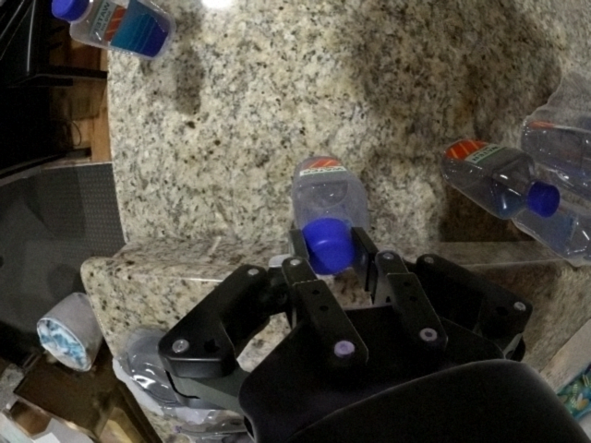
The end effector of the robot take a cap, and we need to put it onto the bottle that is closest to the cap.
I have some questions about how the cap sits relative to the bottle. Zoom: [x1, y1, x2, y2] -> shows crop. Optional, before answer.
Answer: [250, 160, 370, 280]
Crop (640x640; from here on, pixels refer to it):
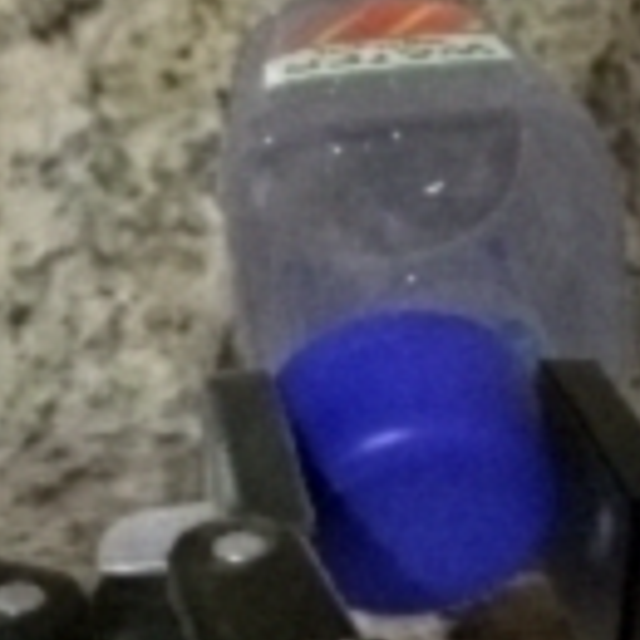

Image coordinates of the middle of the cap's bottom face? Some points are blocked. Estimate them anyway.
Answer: [395, 414]

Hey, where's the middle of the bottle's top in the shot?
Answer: [474, 402]

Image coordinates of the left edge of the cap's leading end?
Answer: [260, 448]

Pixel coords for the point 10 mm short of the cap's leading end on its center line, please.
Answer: [409, 479]

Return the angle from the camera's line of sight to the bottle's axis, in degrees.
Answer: 25

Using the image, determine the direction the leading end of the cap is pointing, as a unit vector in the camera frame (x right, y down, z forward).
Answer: [-0.08, -0.66, 0.75]

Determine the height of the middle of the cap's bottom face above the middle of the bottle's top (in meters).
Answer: 0.0327

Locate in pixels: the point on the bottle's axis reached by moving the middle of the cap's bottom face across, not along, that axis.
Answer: [510, 517]

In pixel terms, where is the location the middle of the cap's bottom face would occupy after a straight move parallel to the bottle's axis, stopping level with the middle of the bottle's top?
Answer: [374, 311]

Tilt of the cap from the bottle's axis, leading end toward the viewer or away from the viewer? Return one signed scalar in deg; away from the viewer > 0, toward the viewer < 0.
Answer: -21

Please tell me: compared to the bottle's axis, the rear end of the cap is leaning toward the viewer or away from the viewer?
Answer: away

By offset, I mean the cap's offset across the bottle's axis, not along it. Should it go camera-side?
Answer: No.

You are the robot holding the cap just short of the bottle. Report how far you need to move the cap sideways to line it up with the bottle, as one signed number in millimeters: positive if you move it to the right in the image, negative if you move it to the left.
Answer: +9.5 mm

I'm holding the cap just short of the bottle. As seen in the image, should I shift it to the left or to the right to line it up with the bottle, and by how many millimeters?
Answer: To the right, 9.5 mm
